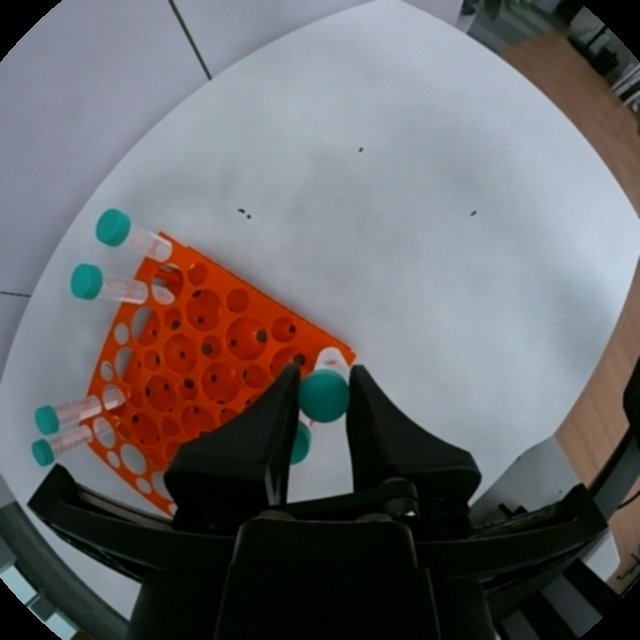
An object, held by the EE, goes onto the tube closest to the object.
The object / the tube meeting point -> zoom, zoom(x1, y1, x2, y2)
zoom(270, 310, 400, 440)
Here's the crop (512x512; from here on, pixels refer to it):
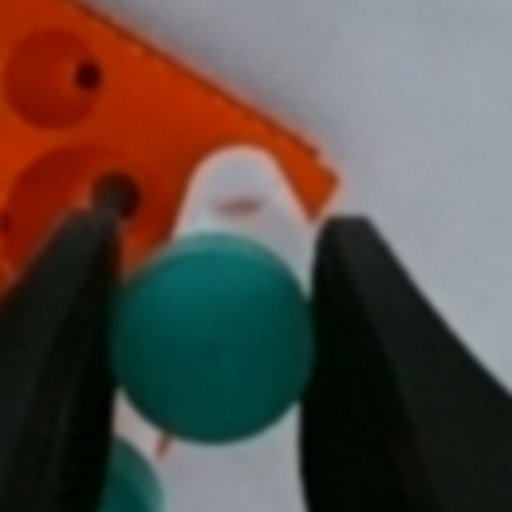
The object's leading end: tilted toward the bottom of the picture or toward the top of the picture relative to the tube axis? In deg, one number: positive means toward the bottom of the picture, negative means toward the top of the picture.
1
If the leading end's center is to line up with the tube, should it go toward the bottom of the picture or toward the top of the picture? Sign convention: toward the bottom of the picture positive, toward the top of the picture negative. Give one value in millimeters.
-6.4
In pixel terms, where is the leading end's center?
(212,328)
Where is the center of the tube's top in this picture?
(245,270)
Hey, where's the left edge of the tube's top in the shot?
(165,269)
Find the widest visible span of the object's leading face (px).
198 px
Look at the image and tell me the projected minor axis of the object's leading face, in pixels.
189 px
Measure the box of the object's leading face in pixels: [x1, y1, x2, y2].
[113, 231, 310, 421]
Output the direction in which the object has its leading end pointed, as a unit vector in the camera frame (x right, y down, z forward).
[0.01, 0.04, 1.00]
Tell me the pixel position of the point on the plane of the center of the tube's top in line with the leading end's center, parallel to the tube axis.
(212,327)
